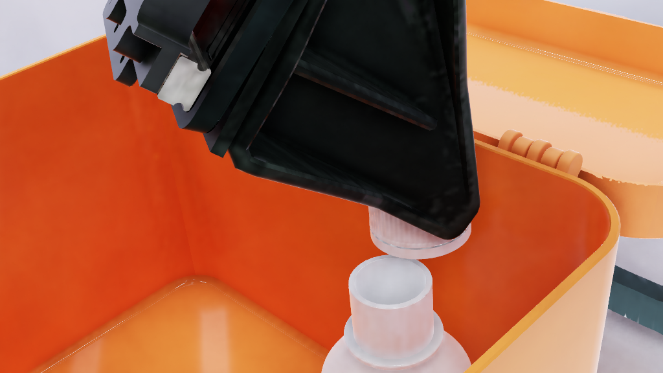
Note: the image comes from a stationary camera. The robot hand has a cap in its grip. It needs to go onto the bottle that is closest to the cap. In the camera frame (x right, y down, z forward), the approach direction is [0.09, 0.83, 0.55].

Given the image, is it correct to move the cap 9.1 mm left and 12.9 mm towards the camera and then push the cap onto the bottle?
Not yet. Swing the cap's rear end 3° towards the camera, pivoting on its lower end. Then make that move, and slide it straight on.
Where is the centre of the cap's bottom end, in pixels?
[420, 230]
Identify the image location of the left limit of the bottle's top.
[347, 282]
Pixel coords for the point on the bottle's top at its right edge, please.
[432, 278]
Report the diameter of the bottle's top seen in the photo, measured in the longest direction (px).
84
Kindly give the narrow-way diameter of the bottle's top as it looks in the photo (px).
55
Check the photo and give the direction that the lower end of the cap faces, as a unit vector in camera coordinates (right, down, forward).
[0.12, 0.86, 0.50]
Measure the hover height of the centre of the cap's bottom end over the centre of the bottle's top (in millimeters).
6.8
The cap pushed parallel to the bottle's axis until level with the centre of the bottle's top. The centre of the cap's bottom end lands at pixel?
[421, 249]
